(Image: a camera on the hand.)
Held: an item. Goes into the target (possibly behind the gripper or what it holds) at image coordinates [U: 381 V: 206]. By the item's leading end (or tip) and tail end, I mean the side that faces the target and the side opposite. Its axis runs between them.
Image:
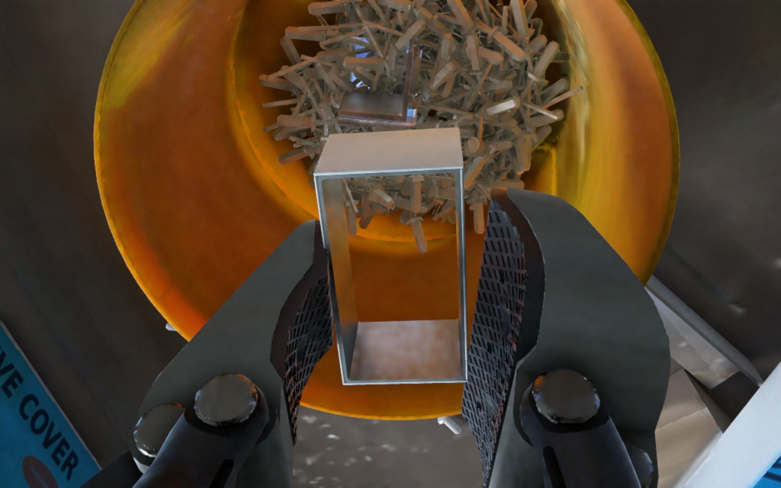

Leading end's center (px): (401, 235)
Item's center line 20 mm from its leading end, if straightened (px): (396, 287)
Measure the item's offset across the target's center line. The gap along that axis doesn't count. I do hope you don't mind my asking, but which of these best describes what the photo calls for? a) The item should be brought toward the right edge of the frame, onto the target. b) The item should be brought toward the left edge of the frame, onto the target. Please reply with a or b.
b
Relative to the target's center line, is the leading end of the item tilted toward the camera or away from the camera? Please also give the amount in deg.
Away, 0.6 degrees
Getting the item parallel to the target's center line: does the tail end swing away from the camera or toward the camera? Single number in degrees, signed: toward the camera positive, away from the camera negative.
-0.6
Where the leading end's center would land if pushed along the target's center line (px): (401, 232)
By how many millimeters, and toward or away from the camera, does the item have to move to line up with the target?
5 mm toward the camera.
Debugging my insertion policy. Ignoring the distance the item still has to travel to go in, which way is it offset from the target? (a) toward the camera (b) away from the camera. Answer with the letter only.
b
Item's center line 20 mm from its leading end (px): (397, 286)
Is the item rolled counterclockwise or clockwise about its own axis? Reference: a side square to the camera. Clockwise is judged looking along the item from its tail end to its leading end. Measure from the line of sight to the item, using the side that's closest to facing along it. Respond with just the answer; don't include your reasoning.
Counterclockwise
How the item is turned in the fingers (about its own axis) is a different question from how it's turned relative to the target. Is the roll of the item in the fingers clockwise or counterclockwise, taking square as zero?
Counterclockwise
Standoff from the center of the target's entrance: 1 mm
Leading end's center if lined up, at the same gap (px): (380, 208)
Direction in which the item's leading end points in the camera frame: [0.05, -0.47, 0.88]
